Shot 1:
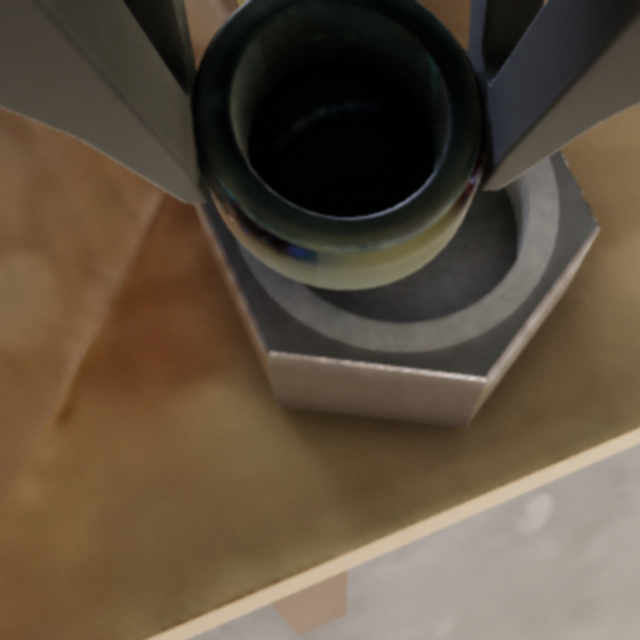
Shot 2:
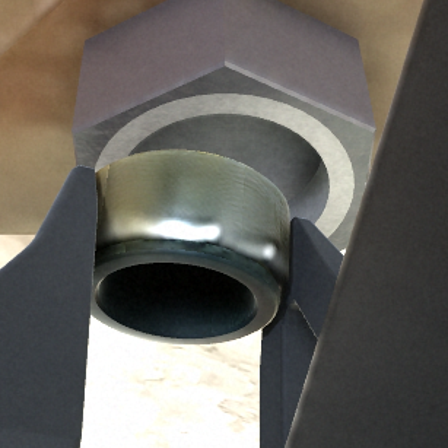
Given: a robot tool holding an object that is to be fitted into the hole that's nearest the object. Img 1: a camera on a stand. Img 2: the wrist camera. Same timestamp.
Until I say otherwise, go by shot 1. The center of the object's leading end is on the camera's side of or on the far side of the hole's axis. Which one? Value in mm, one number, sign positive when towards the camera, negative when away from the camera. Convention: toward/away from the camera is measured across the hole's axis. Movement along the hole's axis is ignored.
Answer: -0.7

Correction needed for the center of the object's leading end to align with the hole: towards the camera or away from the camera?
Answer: Towards

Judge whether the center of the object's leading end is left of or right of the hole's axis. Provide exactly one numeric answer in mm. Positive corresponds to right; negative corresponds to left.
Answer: -7.7

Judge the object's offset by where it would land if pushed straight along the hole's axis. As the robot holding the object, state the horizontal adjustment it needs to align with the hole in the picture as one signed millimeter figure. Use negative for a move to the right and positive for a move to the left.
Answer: -7.7 mm

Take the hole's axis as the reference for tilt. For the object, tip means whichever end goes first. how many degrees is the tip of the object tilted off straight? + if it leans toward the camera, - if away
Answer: -11°

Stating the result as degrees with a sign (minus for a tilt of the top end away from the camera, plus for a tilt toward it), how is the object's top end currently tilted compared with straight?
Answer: +11°
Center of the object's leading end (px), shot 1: (342, 159)
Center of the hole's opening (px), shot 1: (398, 195)
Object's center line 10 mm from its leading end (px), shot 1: (342, 133)
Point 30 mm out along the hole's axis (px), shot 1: (411, 68)
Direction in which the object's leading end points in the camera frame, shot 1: [-0.17, 0.03, 0.98]
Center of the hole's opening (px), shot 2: (222, 192)
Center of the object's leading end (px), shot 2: (185, 207)
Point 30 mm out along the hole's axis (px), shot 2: (226, 333)
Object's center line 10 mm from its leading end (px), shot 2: (180, 259)
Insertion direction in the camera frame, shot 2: [0.00, -0.67, 0.74]
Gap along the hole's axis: 7.2 mm
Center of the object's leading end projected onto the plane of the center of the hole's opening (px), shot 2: (185, 176)
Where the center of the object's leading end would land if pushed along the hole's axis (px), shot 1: (343, 186)
